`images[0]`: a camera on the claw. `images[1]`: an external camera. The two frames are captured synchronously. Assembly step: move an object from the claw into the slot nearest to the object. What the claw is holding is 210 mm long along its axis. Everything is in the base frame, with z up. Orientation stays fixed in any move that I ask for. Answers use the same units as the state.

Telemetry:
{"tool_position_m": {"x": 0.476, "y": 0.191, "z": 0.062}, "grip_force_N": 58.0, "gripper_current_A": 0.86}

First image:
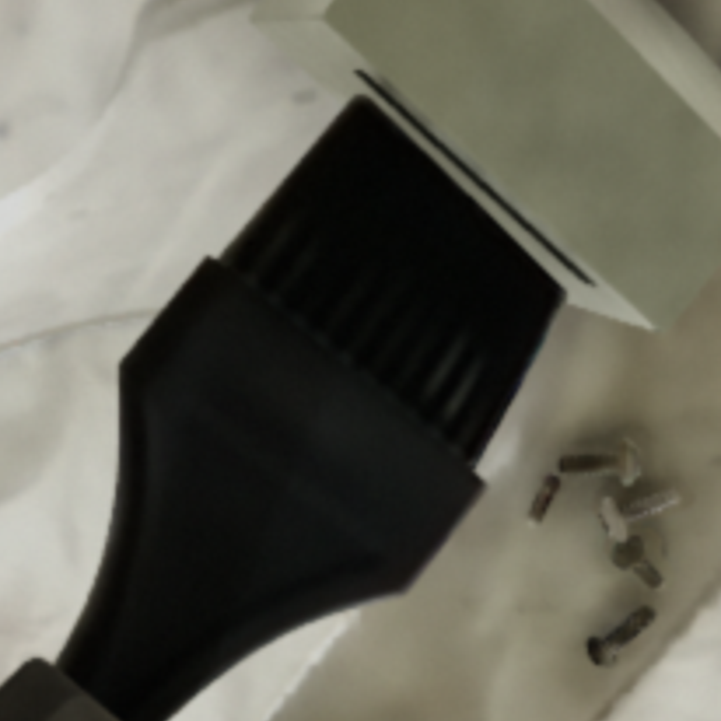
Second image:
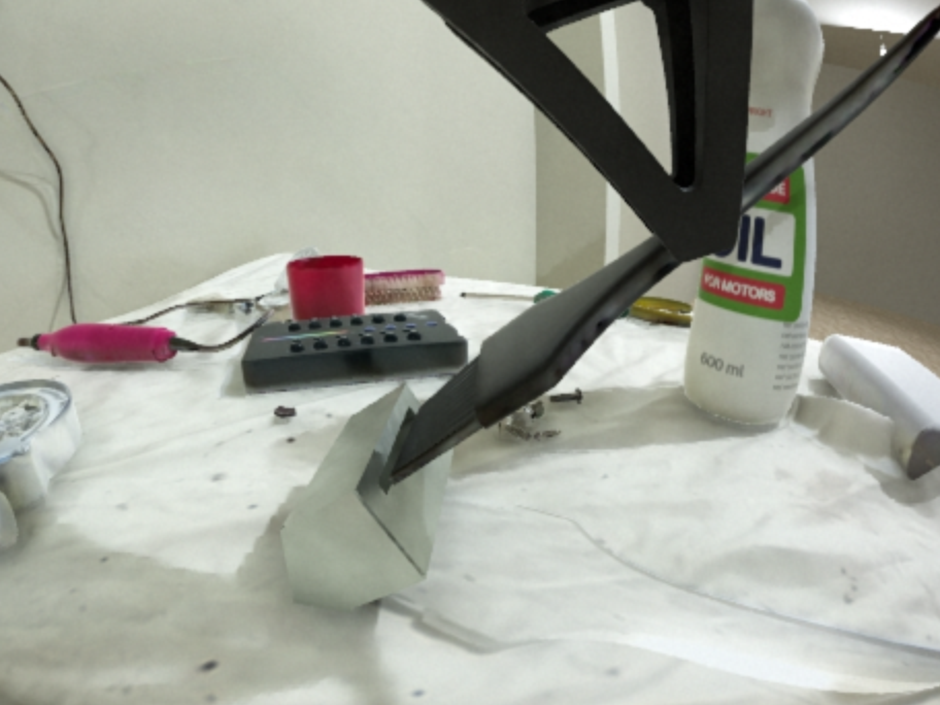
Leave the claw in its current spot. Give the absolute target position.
{"x": 0.476, "y": 0.191, "z": 0.062}

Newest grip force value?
58.0 N
